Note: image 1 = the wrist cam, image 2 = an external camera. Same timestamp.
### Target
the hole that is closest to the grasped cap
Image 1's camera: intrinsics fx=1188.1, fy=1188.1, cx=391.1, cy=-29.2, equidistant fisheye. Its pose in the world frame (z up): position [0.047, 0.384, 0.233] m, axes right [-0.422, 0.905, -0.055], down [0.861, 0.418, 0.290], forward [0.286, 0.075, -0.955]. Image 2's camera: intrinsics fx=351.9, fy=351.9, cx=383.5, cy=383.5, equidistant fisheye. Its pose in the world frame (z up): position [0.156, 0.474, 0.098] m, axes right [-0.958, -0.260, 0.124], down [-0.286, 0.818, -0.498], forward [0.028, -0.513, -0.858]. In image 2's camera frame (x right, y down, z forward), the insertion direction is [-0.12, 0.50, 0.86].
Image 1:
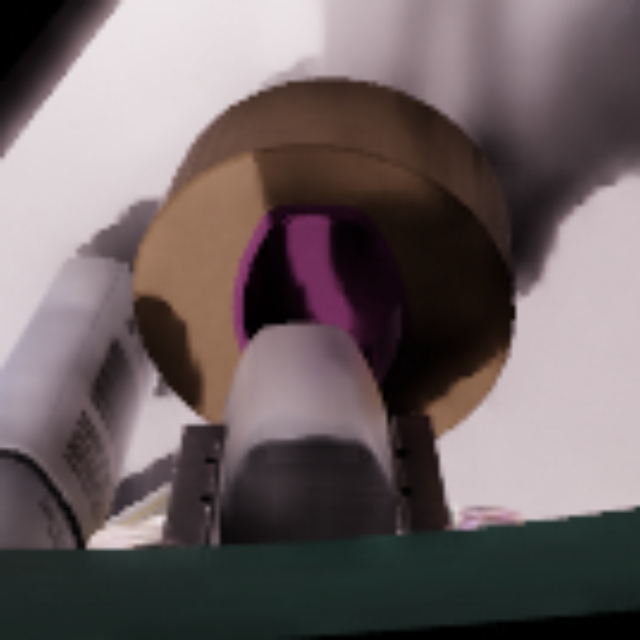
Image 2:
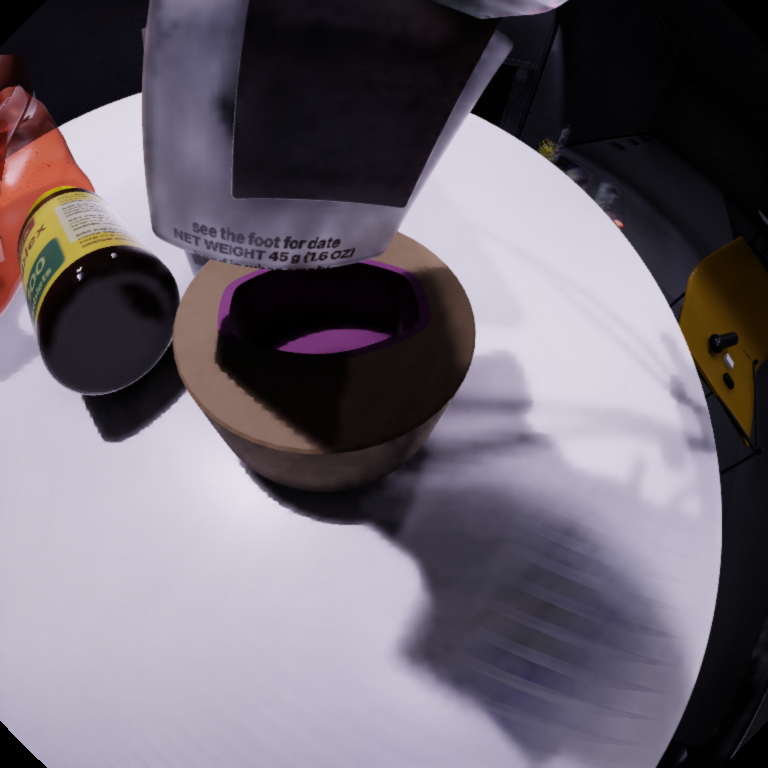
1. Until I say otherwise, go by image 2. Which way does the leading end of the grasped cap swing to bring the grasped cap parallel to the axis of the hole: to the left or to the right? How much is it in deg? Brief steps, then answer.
Leading end at (273, 211)
10 mm back along its center line: (282, 171)
If it were straight, that would be at (270, 166)
The difference has a component of 12.7 px to the right
At about 5.66 px/mm, that's 12.7 / 5.66 = 2.2 mm
Its rear end leans asin(2.2 / 10) = 13° that way, so its leading end points to the left
Answer: 13° right
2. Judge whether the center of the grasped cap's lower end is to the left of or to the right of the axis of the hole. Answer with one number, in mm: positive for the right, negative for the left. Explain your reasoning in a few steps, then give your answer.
Leading end at (273, 211), hole at (323, 300)
Gap along the axis ≈ 26.2 mm
Pushed straight in, it lands at (284, 302)
Its miss has a component of 39.2 px to the left
Scale that way ≈ 4.04 px/mm
Offset = 39.2 / 4.04 = 9.7 mm
Answer: -9.7
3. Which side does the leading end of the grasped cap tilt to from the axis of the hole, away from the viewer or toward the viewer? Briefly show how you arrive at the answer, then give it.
Leading end at (273, 211)
10 mm back along its center line: (282, 171)
If it were straight, that would be at (270, 166)
The difference has a component of 3.6 px toward the viewer
At about 2.28 px/mm, that's 3.6 / 2.28 = 1.6 mm
Its rear end leans asin(1.6 / 10) = 9° that way, so its leading end points away from the viewer
Answer: away
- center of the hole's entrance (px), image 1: (320, 319)
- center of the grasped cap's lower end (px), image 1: (304, 438)
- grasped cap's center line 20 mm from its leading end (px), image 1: (307, 488)
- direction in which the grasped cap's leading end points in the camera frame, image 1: [-0.10, -0.06, 0.99]
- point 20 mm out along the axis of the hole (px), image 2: (323, 235)
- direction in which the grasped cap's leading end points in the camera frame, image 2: [-0.37, 0.37, 0.85]
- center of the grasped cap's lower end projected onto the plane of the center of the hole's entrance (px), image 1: (319, 358)
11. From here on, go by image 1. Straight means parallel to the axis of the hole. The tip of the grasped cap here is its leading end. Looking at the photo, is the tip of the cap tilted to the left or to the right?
To the left.
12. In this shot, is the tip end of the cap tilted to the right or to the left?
It's tilted to the left.
